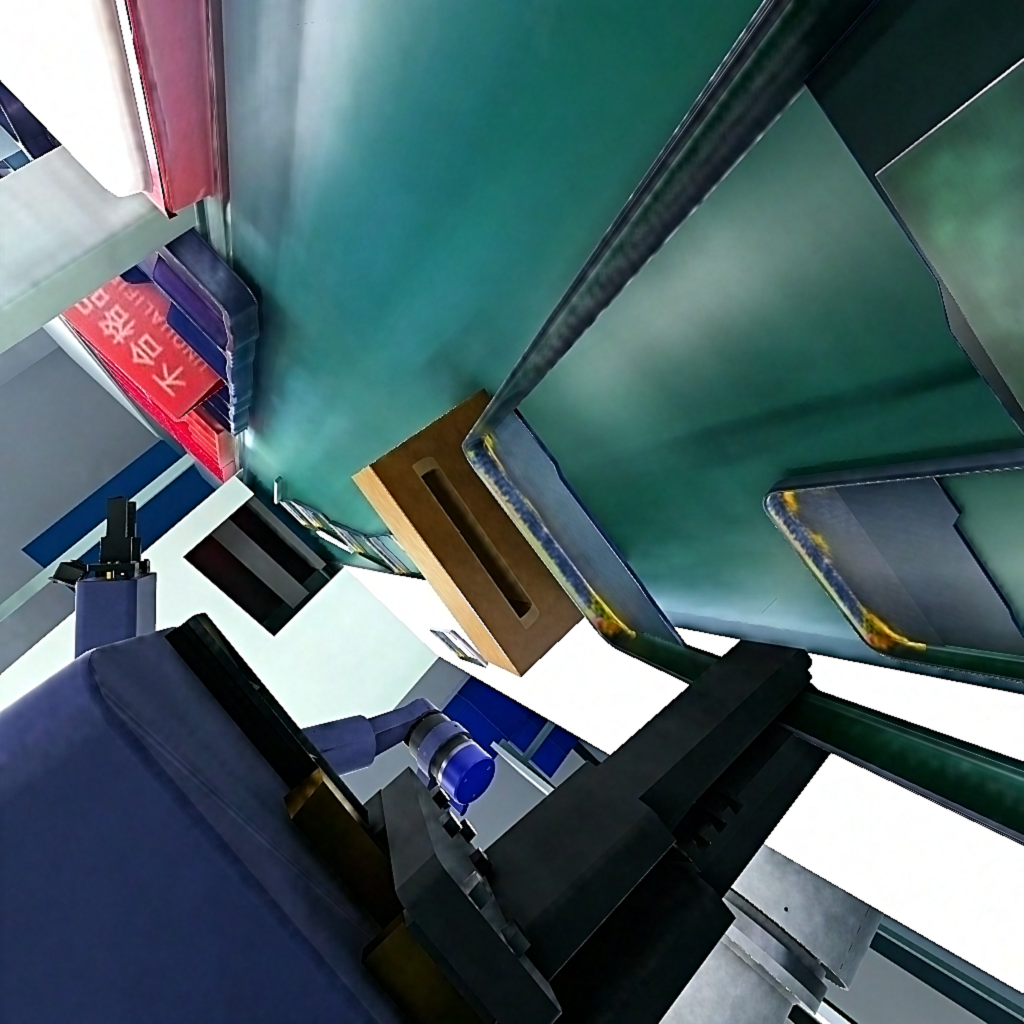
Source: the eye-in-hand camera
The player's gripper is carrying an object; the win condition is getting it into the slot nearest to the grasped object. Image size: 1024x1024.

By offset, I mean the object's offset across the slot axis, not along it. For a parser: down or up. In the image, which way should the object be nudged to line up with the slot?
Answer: down
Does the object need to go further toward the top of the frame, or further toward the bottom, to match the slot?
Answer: Further toward the bottom
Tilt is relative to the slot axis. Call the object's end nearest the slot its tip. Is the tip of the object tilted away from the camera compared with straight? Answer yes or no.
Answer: yes
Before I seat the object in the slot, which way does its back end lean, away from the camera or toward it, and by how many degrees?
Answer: Toward the camera, by 13 degrees.
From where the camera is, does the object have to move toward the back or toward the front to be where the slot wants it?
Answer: back
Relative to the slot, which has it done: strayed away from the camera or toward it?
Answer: toward
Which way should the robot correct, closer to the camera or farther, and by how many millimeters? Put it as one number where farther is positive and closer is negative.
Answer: +9.7 mm
